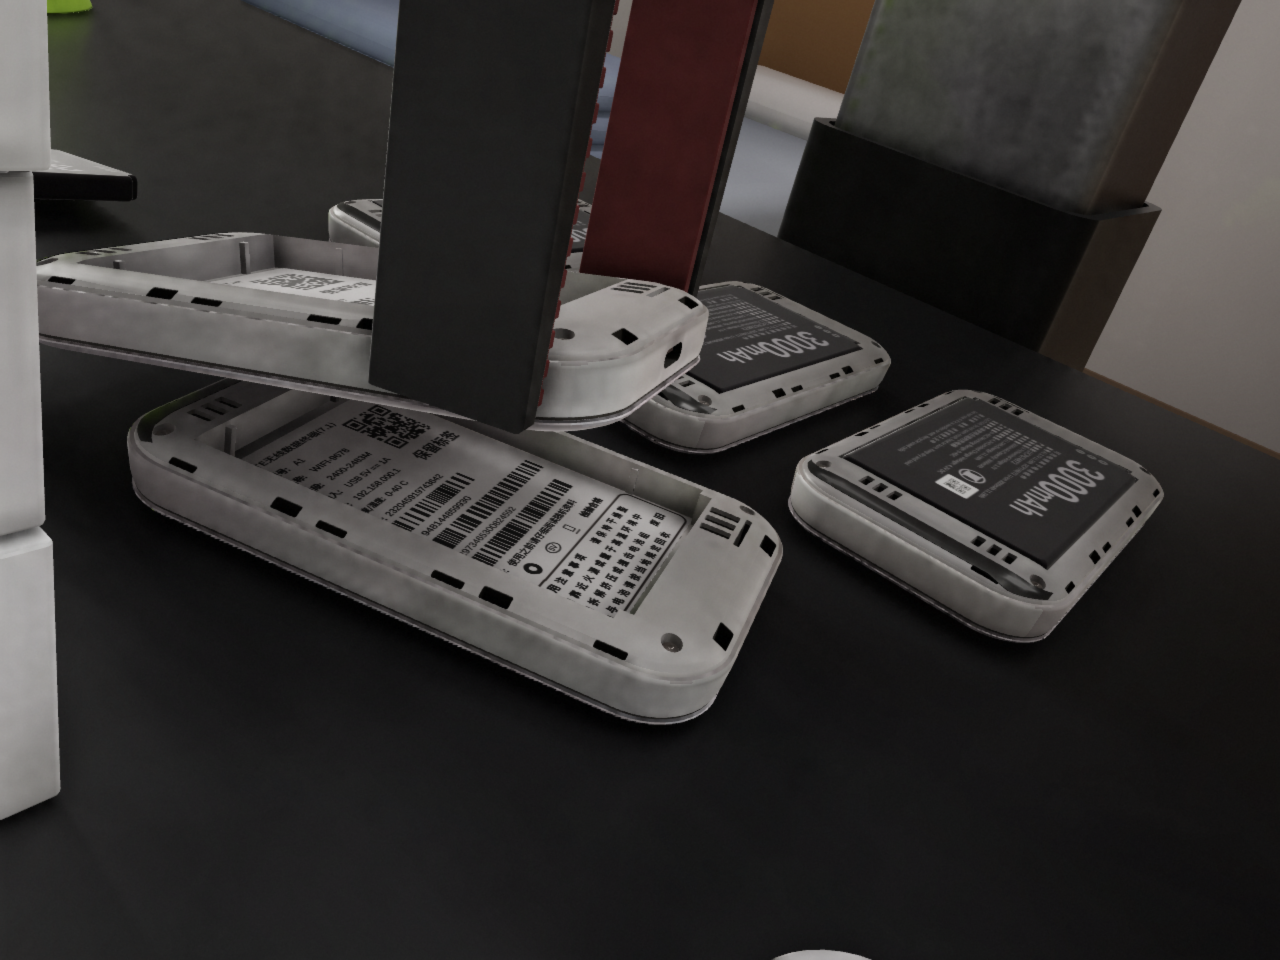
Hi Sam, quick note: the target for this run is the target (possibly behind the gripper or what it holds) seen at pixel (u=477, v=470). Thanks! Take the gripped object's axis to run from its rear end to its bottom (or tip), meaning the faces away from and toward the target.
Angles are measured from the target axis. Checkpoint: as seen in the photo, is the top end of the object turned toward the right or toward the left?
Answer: left

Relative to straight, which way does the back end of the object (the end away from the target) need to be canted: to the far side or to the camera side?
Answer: Camera side

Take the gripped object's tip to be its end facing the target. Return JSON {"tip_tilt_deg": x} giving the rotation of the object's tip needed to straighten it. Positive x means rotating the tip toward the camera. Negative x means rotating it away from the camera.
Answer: {"tip_tilt_deg": -10}

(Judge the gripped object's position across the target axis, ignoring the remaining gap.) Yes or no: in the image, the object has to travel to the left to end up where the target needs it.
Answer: No

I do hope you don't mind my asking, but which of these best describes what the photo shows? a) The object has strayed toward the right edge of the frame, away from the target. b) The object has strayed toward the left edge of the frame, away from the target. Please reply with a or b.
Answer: b

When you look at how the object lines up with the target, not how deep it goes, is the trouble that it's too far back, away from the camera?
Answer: Yes
